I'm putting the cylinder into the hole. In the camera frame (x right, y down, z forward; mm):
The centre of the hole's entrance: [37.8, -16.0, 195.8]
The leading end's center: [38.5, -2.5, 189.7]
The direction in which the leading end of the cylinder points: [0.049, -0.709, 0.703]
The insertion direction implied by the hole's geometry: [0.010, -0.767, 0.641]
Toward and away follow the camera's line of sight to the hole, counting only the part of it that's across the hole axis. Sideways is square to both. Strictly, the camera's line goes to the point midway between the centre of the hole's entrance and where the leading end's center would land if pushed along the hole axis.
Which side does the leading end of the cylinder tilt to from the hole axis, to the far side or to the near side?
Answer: far side

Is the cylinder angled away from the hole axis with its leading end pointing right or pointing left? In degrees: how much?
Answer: right, 1 deg

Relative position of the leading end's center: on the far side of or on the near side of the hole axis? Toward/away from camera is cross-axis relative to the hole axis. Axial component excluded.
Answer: far side
